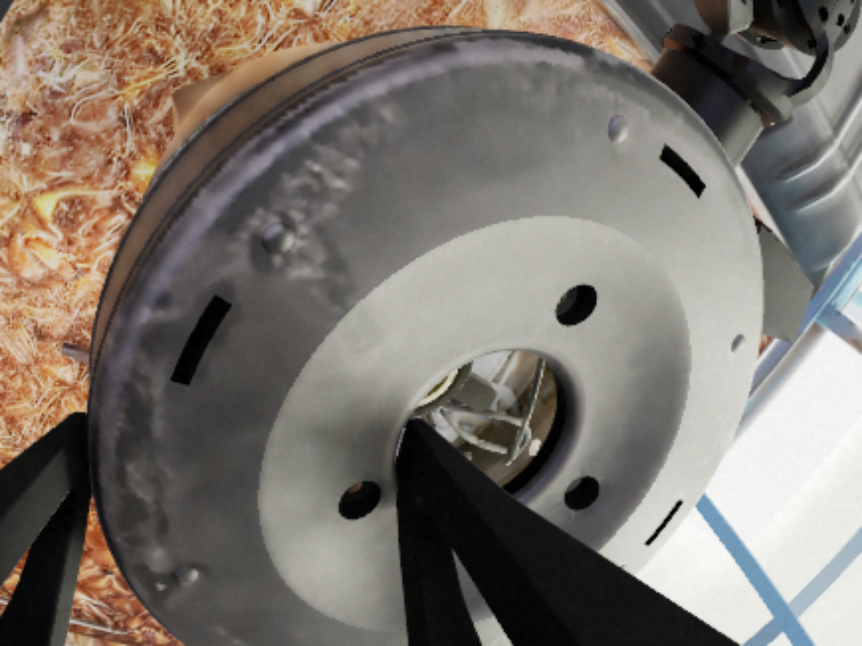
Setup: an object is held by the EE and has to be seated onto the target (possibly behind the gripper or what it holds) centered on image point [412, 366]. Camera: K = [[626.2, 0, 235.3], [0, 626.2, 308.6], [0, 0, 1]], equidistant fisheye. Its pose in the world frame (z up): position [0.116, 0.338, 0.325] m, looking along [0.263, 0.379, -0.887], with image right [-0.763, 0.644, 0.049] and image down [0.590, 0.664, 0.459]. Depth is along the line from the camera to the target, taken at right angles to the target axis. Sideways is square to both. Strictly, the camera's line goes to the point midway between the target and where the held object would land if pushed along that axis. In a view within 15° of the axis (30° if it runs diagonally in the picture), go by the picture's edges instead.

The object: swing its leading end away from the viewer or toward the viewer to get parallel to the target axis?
toward

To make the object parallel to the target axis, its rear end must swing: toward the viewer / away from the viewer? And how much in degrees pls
2 deg away

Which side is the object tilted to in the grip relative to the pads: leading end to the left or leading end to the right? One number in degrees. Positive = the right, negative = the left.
-9

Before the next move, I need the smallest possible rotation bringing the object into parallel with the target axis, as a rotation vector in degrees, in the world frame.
[-2, 7, 0]

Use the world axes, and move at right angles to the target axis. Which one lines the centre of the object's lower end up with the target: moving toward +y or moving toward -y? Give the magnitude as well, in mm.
3 mm +y

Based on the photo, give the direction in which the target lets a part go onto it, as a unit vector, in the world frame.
[0.00, 0.00, -1.00]

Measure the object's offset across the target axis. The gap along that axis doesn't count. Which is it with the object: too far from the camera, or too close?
Too close to the camera, 3 mm.

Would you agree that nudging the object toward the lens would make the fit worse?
Yes

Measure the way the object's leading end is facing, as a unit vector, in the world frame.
[0.12, 0.03, -0.99]

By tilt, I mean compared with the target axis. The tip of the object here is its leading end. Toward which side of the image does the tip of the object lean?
Left
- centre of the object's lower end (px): (444, 388)
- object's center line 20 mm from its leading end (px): (483, 436)
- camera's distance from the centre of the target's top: 15.9 cm
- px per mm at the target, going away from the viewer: 3.2
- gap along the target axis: 18 mm
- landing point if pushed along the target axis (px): (421, 348)
